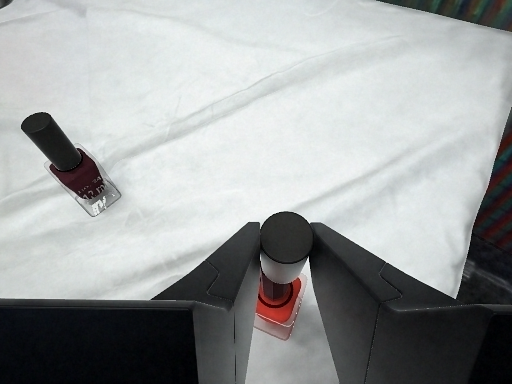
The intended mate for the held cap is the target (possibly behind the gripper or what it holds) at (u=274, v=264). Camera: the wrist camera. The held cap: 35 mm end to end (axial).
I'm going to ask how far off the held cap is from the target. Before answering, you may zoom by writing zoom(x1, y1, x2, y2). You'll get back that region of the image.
zoom(220, 180, 350, 310)
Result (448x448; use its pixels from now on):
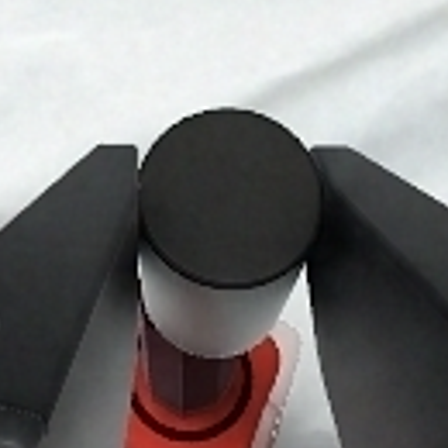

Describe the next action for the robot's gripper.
Swing the held cap's back end 8° away from the viewer, pivoting on its lower end. Move the held cap 2.9 mm to the left. Then slide it straight on.

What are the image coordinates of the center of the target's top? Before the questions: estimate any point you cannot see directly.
(188, 292)

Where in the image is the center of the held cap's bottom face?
(213, 284)

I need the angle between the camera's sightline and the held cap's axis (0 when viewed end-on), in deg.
13

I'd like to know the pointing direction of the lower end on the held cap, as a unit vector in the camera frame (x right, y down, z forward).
[0.03, 0.43, 0.90]

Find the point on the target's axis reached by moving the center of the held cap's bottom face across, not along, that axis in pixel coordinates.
(188, 288)
